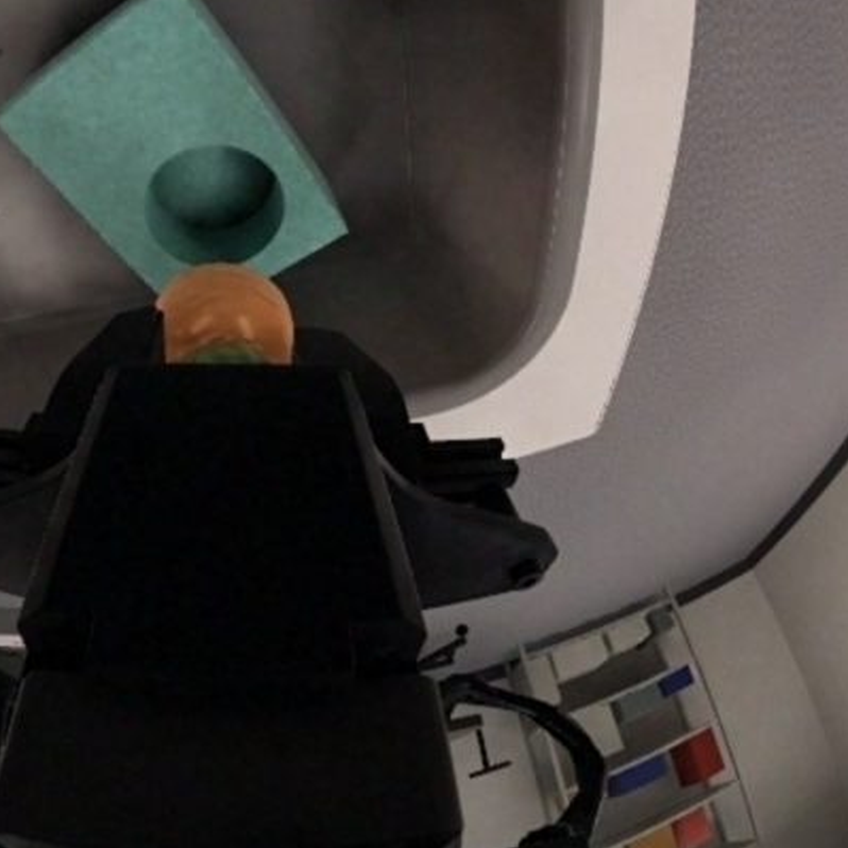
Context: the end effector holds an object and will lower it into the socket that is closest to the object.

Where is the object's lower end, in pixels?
(221, 323)

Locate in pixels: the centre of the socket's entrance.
(214, 209)

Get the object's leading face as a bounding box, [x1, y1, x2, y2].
[152, 262, 289, 379]

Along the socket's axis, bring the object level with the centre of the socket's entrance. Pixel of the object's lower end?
(217, 271)

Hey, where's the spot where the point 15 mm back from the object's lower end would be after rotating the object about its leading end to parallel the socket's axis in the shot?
(223, 361)

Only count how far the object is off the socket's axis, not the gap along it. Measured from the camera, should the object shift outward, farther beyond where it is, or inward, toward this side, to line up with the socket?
Inward

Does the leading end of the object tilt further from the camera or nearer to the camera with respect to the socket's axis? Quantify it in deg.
Further, 9°
